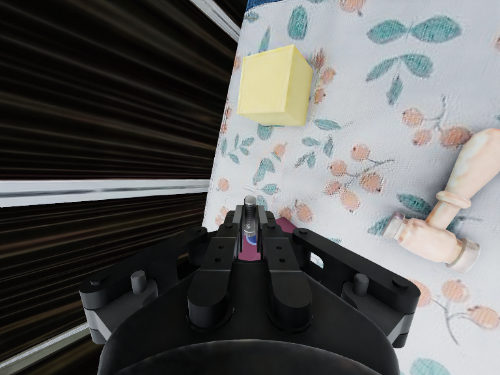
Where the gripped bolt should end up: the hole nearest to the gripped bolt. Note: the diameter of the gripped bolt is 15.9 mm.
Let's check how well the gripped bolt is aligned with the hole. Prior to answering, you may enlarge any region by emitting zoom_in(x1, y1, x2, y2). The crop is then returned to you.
zoom_in(200, 170, 300, 270)
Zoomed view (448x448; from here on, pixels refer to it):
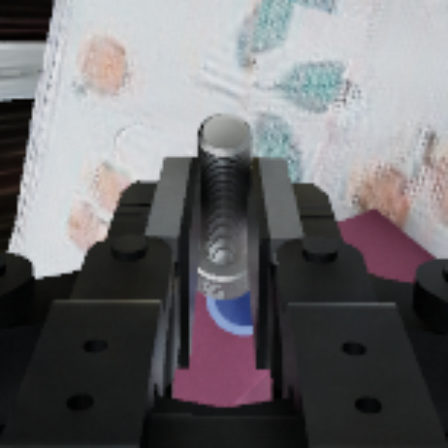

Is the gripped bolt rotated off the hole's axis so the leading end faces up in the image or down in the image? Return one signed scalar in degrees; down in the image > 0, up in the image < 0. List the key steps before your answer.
Leading end at (223, 267)
30 mm back along its center line: (224, 192)
If it were straight, that would be at (162, 221)
The difference has a component of 24.8 px up in the image
At about 4.92 px/mm, that's 24.8 / 4.92 = 5.0 mm
Its back end leans asin(5.0 / 30) = 10° that way, so its leading end points down in the image
Final answer: 10

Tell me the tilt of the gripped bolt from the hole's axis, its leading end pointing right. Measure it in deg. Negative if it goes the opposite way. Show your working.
Leading end at (223, 267)
30 mm back along its center line: (224, 192)
If it were straight, that would be at (162, 221)
The difference has a component of 56.0 px right
At about 4.84 px/mm, that's 56.0 / 4.84 = 11.6 mm
Its back end leans asin(11.6 / 30) = 23° that way, so its leading end points left
Final answer: -23

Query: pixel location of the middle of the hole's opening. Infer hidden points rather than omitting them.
(247, 288)

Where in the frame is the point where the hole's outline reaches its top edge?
(247, 251)

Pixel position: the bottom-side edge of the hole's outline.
(248, 326)

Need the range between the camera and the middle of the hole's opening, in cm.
20.3 cm

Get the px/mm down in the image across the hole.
4.2

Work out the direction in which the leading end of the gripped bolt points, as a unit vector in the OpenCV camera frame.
[0.00, 0.65, 0.76]

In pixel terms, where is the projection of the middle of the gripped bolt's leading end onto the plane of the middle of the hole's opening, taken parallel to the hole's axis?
(250, 287)

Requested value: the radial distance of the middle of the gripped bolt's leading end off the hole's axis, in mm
0.6 mm
